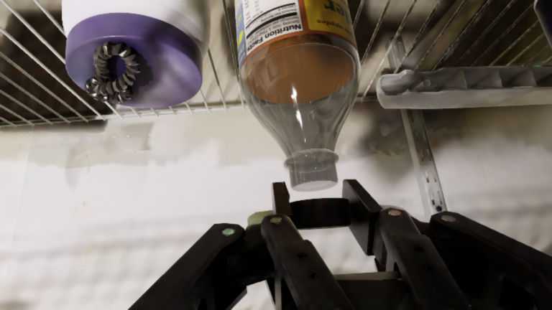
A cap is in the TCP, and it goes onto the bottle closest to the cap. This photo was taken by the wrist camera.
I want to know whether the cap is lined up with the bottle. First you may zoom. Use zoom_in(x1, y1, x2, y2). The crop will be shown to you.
zoom_in(260, 130, 370, 240)
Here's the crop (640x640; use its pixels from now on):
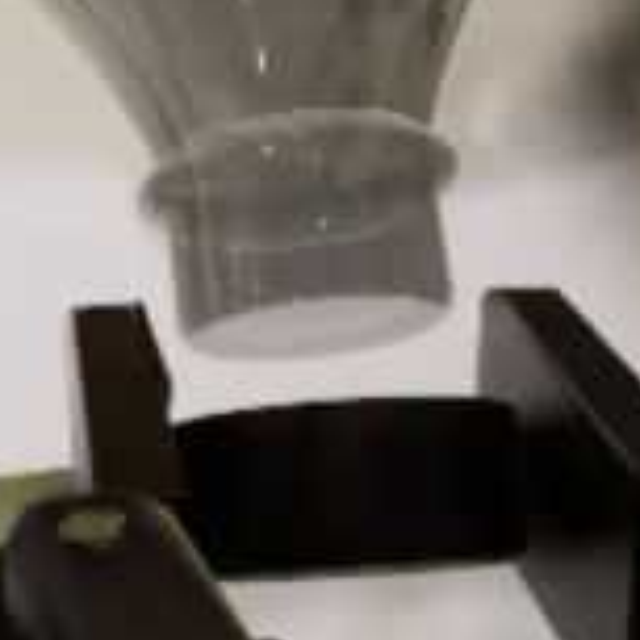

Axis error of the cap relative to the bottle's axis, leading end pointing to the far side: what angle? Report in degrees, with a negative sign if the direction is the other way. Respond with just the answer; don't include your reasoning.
-4

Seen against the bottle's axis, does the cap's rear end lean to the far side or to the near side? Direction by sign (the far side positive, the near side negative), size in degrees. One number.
+4

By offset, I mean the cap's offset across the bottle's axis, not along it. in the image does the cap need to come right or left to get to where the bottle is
left

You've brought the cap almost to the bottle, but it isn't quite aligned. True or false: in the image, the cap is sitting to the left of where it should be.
False

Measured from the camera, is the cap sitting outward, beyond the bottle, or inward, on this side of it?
Inward

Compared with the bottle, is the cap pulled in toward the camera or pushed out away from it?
Pulled in

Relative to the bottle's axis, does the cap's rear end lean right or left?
Left

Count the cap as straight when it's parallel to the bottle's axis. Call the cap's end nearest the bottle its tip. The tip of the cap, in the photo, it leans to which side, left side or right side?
right
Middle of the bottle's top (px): [315, 332]
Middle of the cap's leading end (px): [336, 419]
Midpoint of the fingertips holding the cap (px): [311, 393]
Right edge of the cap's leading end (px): [515, 407]
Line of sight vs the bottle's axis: 77°
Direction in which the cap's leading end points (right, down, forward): [-0.06, -0.96, 0.26]
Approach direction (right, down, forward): [-0.08, -0.94, 0.33]
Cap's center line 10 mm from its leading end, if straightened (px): [351, 537]
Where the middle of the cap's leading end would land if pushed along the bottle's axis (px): [324, 322]
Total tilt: 5°
